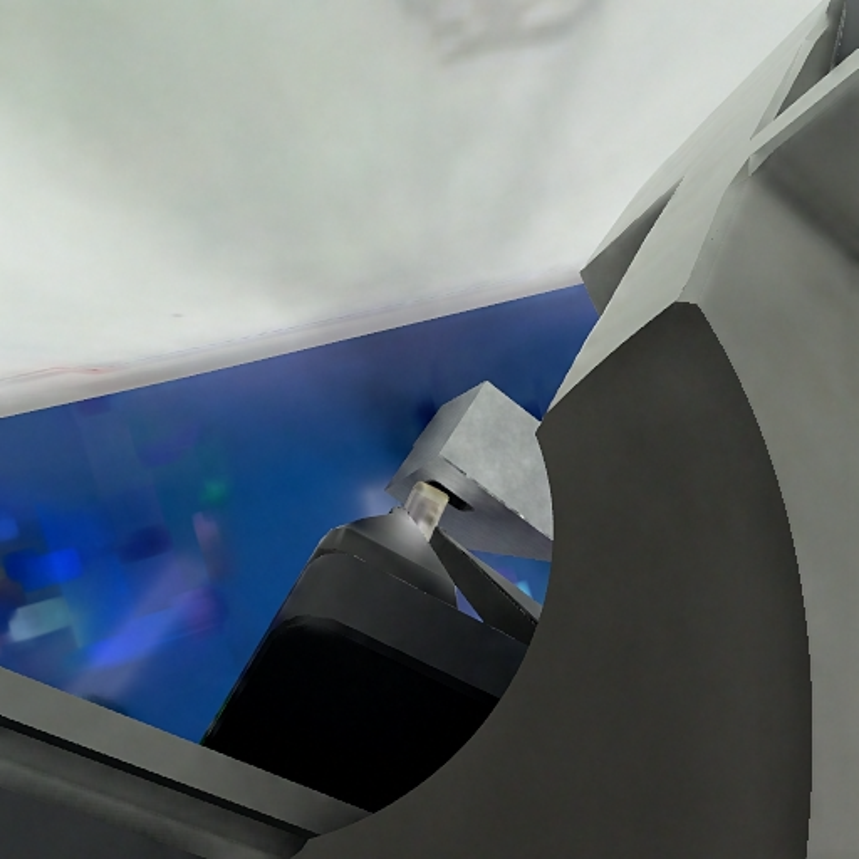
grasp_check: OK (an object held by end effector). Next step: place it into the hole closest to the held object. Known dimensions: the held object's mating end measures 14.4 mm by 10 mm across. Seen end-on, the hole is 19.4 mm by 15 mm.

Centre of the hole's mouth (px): (447, 496)
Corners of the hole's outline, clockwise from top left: (423, 484), (434, 479), (475, 509), (459, 511)
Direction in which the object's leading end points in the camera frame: [0.42, -0.81, 0.42]
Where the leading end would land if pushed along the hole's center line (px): (433, 486)
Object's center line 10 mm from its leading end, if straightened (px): (419, 510)
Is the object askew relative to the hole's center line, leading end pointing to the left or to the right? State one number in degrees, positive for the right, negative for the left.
-7
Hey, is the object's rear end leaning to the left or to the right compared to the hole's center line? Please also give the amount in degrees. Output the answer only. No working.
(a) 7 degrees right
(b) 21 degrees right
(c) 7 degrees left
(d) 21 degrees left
a
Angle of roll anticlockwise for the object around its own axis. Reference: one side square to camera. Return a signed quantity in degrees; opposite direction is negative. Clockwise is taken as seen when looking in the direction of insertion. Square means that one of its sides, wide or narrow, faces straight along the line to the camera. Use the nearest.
-7
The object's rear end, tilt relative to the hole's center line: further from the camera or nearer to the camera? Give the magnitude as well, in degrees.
Further, 1 degree
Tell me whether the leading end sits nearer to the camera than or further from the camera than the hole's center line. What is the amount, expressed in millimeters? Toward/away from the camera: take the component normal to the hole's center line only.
Unclear from this view: probably between 7.0 mm nearer and 4.0 mm further. I'd look again from closer, or from another side.
